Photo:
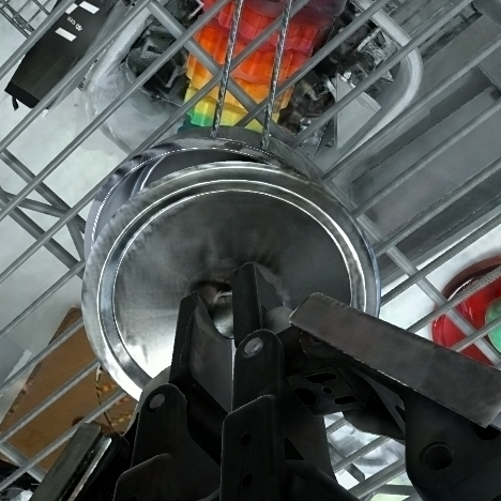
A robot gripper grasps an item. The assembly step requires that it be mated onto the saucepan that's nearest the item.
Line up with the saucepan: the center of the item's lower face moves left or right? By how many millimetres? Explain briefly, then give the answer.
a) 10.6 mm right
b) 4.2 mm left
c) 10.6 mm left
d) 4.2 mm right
Leading end at (234, 300), saucepan at (214, 263)
Gap along the axis ≈ 19.0 mm
Pushed straight on, it lands at (242, 267)
Its miss has a component of 28.5 px right
Scale that way ≈ 2.7 px/mm
Offset = 28.5 / 2.7 = 10.6 mm
Answer: c
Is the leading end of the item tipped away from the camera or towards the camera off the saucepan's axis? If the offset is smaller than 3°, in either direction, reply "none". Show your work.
Leading end at (234, 300)
10 mm back along its center line: (232, 318)
If it were straight, that would be at (228, 320)
The difference has a component of 3.5 px towards the camera
At about 2.55 px/mm, that's 3.5 / 2.55 = 1.4 mm
Its back end leans asin(1.4 / 10) = 8° that way, so its leading end points away from the camera
Answer: away
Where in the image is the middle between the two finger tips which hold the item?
(229, 301)
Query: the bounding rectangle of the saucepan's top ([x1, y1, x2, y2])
[82, 139, 348, 371]
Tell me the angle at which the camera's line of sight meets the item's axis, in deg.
32°
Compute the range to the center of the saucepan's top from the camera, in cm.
22.6 cm
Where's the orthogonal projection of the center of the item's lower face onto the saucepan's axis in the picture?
(202, 296)
